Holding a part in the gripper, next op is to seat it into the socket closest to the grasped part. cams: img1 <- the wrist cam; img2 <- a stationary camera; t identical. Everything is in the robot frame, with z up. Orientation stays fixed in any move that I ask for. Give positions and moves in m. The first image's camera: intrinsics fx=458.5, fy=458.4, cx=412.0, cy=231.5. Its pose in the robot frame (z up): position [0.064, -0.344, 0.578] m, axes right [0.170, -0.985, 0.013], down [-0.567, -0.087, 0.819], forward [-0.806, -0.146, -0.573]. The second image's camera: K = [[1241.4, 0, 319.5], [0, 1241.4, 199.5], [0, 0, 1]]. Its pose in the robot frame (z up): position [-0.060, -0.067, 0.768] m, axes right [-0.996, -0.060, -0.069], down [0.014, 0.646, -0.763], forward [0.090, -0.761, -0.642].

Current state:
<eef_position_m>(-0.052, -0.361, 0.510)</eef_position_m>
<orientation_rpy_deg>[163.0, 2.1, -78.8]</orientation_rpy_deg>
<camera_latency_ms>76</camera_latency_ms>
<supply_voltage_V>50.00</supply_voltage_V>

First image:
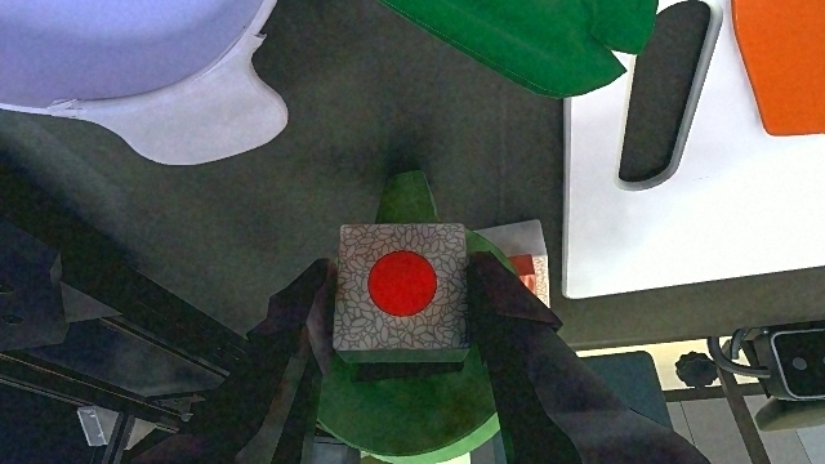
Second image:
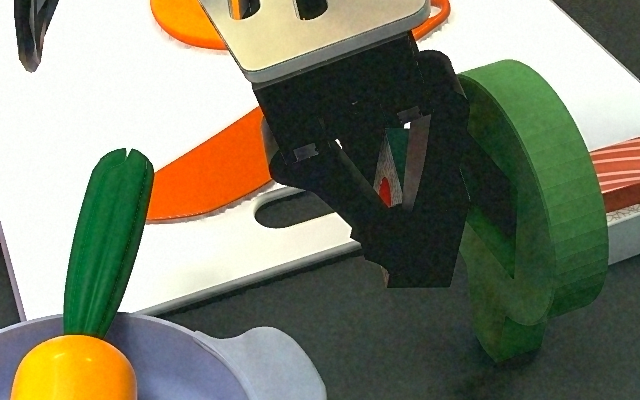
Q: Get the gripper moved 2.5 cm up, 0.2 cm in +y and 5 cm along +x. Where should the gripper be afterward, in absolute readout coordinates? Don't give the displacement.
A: (-0.002, -0.359, 0.535)
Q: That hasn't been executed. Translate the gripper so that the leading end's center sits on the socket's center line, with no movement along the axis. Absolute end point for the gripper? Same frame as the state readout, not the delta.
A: (-0.053, -0.358, 0.511)
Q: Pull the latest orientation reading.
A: [163.0, 2.1, -78.8]
